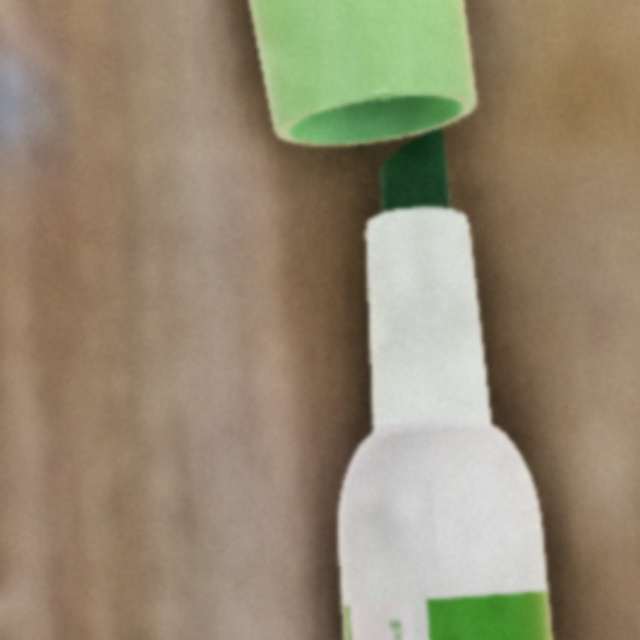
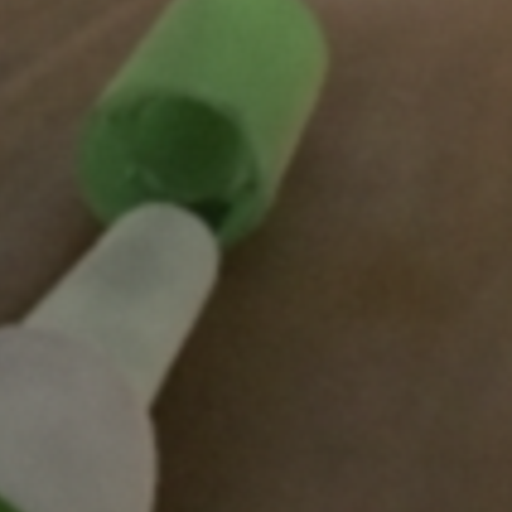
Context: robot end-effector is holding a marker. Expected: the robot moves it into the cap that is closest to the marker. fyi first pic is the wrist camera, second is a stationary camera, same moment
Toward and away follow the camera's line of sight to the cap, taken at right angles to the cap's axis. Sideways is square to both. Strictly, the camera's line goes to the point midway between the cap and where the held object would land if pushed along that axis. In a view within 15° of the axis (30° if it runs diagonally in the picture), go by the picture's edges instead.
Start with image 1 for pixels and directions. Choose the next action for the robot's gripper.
Tilt the marker's tail end 5.1° right, pivoting on its leading end. Shift the marker 3.3 mm left and 1.9 mm towards the camera. Then slide it straight in.
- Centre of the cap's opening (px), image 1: (376, 120)
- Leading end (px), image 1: (421, 130)
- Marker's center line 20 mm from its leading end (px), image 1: (441, 388)
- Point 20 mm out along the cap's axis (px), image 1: (419, 380)
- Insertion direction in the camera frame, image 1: [-0.16, -0.98, -0.08]
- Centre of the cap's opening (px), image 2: (172, 172)
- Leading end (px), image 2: (211, 204)
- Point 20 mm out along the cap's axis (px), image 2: (76, 337)
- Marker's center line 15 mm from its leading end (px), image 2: (132, 319)
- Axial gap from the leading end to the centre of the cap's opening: 0.9 mm
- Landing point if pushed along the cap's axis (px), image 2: (214, 199)
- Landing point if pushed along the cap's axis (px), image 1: (420, 118)
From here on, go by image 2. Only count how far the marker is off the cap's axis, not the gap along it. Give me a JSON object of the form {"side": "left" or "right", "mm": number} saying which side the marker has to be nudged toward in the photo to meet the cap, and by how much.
{"side": "left", "mm": 3.8}
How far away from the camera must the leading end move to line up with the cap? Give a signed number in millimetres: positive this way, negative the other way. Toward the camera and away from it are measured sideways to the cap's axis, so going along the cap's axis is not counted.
-0.4
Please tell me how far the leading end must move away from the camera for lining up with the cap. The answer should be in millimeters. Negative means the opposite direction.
-0.4
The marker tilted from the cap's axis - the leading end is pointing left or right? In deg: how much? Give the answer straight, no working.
5.1° right
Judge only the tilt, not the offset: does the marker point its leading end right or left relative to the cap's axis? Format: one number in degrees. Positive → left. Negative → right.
-5.1
